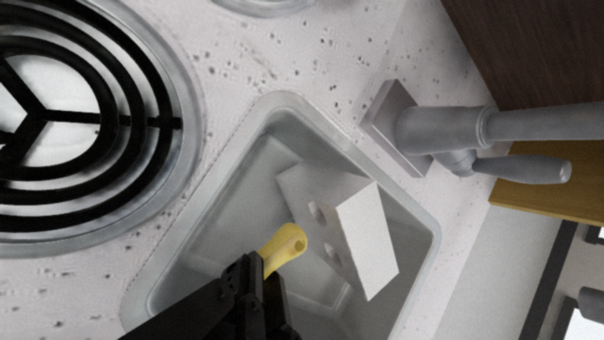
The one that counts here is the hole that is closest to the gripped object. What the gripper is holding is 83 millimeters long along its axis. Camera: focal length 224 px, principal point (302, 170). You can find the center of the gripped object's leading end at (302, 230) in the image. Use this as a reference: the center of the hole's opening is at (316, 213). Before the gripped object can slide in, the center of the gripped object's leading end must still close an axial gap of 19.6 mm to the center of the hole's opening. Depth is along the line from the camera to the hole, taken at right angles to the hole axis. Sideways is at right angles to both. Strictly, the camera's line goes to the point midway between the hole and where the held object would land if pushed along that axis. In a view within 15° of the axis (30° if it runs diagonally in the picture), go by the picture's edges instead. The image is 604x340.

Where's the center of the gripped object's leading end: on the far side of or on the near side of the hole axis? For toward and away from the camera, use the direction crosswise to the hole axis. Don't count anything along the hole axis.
near side
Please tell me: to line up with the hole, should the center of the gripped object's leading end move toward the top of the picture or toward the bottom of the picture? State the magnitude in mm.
up, 4.4 mm
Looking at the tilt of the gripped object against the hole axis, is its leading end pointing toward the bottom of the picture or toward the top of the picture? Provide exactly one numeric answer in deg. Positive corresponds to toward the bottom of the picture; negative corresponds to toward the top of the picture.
-5
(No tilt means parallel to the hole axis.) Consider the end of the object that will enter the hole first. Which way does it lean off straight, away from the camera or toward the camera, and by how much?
Toward the camera, 5°
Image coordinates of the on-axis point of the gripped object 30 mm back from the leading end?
(267, 259)
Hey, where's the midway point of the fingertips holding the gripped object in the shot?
(256, 280)
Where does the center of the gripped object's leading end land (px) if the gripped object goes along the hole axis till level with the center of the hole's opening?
(324, 215)
